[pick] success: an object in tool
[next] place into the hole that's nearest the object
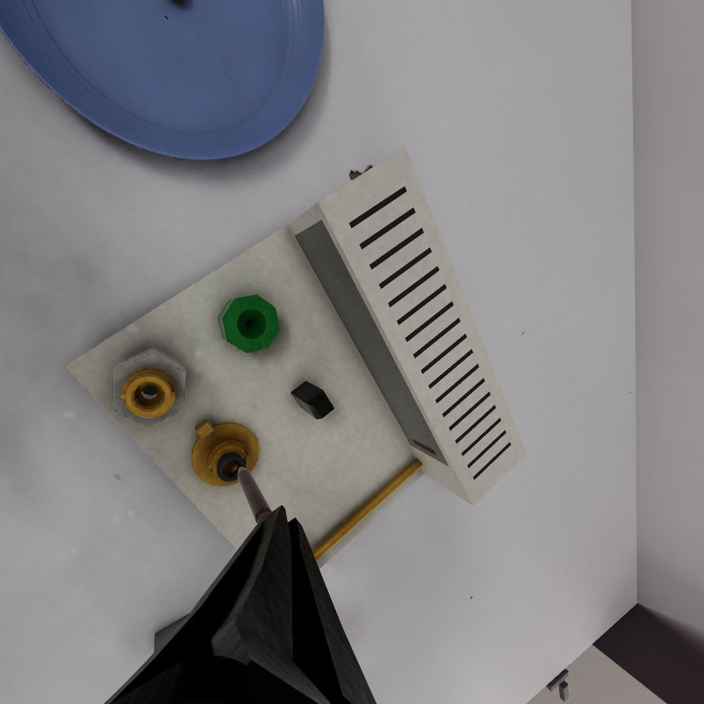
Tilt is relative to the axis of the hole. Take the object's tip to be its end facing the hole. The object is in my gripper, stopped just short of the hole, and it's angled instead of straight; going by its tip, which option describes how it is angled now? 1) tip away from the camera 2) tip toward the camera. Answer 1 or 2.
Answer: 1
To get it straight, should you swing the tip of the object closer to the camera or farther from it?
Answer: closer
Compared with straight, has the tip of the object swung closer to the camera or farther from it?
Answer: farther
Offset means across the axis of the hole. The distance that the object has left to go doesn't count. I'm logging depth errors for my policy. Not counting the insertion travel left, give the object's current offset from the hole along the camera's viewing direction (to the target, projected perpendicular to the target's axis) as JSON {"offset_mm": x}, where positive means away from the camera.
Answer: {"offset_mm": -1.9}
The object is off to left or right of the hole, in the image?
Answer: Right
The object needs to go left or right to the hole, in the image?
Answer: Left
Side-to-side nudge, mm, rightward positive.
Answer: -4.9 mm
